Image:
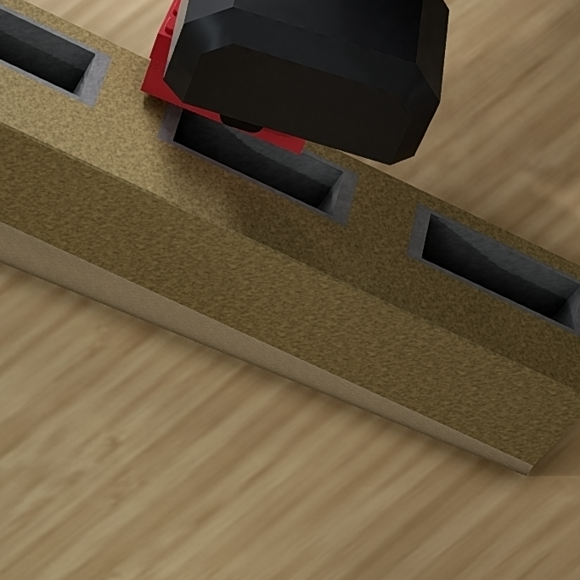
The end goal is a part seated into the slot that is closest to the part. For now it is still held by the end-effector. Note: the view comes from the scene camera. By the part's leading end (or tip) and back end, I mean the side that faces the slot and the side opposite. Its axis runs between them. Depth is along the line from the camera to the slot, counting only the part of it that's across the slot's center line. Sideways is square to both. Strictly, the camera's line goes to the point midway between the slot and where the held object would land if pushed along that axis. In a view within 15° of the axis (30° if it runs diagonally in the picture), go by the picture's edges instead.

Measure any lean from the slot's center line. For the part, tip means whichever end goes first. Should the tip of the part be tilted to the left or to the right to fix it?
The tip should be tilted to the left.

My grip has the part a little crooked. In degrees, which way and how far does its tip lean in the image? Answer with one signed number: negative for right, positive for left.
-9.4°

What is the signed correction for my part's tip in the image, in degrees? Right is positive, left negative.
-9.4°

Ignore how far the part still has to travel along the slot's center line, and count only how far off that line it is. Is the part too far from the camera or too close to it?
Too far from the camera, by 2.9 mm.

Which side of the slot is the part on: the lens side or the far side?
the far side

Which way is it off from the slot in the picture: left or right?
Left

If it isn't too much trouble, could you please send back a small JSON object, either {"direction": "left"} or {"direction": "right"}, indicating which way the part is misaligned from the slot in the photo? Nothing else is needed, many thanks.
{"direction": "left"}

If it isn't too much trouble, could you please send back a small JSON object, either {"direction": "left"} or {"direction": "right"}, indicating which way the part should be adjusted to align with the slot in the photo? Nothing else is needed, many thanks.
{"direction": "right"}

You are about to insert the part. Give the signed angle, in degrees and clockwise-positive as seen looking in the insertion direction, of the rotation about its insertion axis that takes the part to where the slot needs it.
-4.6°

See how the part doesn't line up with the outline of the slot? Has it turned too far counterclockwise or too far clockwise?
clockwise
